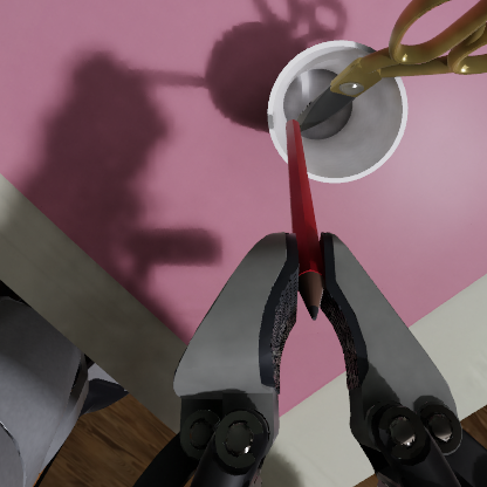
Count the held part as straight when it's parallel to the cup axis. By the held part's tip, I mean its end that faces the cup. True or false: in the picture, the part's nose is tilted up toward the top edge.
True
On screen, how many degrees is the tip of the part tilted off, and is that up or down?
9°, up
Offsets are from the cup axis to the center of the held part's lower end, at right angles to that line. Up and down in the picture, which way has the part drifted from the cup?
Down
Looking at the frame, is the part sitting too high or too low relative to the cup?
Too low
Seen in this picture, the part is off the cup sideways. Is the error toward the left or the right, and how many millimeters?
Toward the left, 27.0 mm
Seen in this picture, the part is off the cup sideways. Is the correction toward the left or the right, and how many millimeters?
Toward the right, 27.0 mm
